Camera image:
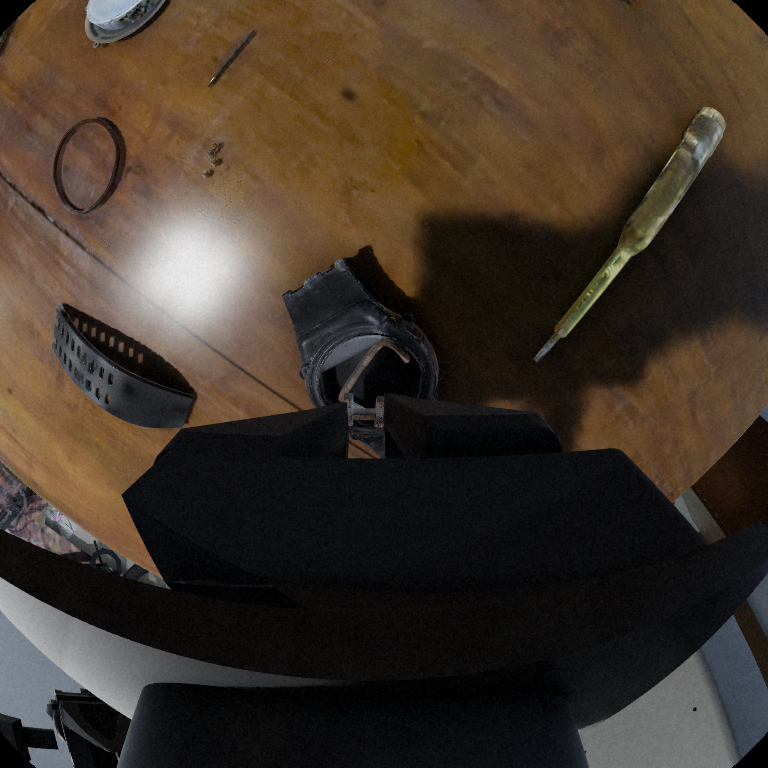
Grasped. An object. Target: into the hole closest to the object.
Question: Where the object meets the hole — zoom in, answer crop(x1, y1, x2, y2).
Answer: crop(290, 240, 530, 480)
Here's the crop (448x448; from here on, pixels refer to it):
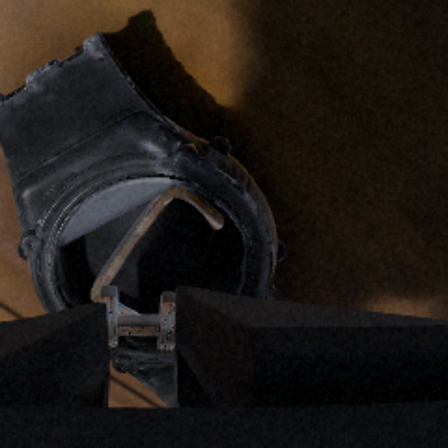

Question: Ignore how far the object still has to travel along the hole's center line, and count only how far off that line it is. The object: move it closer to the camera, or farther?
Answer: Closer

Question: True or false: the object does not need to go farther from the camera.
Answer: True

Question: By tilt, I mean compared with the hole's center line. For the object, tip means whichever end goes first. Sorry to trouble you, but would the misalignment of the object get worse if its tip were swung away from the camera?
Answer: No

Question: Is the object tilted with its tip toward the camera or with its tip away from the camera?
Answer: It's tilted 7° with its tip toward the camera.
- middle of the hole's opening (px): (151, 272)
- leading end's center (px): (138, 313)
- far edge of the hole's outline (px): (149, 350)
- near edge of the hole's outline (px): (154, 181)
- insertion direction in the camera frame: [-0.03, -0.50, 0.87]
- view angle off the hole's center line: 30°
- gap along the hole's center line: 4 mm
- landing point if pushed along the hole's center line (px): (139, 302)
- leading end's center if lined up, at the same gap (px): (151, 282)
